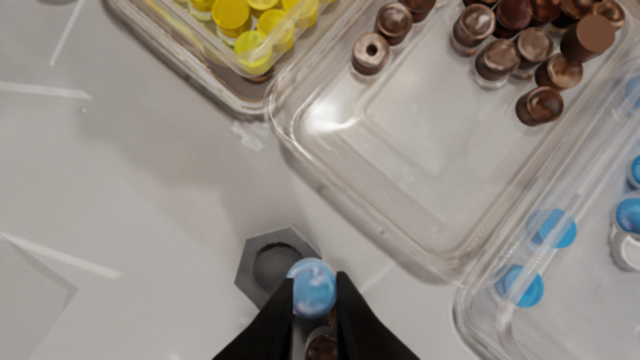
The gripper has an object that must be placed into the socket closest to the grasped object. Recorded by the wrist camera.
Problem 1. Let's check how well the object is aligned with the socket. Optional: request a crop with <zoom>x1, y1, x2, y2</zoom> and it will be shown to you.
<zoom>190, 130, 420, 360</zoom>
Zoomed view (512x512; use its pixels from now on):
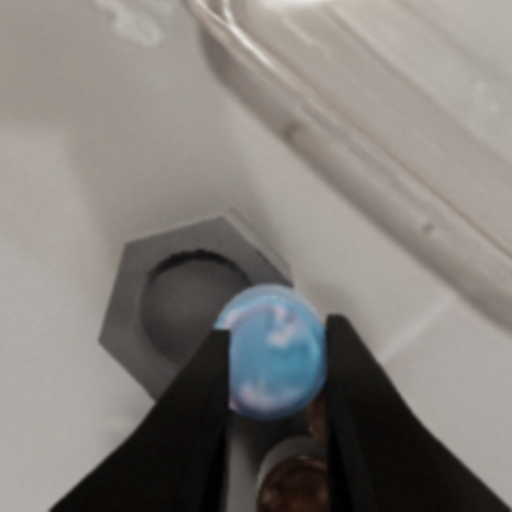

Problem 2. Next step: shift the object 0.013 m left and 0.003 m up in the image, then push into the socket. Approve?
Yes. It's already straight, so go ahead.

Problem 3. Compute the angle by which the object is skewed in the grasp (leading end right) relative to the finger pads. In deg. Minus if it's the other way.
0

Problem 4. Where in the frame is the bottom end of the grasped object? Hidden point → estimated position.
(269, 339)

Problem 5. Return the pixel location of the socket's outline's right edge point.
(259, 314)

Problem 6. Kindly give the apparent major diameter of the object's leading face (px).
113 px

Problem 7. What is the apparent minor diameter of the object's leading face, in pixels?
109 px

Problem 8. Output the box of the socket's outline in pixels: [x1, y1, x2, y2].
[132, 250, 259, 379]

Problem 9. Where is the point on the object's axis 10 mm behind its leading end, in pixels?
(268, 354)

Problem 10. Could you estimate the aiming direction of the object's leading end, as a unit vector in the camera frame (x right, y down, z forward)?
[-0.01, 0.10, 1.00]

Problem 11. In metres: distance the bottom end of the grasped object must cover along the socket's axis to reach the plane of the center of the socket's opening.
Can't tell exactly when looking along the axis: probably 0.003 to 0.016 m. A side view would settle it.

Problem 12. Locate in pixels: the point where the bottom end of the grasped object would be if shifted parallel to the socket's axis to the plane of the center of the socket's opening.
(269, 332)
